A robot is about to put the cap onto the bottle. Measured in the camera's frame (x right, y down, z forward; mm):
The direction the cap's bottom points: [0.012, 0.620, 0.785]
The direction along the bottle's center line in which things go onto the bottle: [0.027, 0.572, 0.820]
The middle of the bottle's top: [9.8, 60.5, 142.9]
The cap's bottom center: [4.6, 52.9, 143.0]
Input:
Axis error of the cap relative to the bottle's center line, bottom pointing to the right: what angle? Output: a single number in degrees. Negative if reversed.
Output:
-1
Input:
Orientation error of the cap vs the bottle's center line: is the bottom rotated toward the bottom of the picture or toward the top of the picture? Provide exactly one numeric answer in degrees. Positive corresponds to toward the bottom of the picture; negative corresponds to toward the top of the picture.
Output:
+3
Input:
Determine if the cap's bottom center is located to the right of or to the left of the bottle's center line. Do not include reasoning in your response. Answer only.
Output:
left
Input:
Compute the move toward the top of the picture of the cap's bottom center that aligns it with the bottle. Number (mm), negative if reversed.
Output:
-6.2
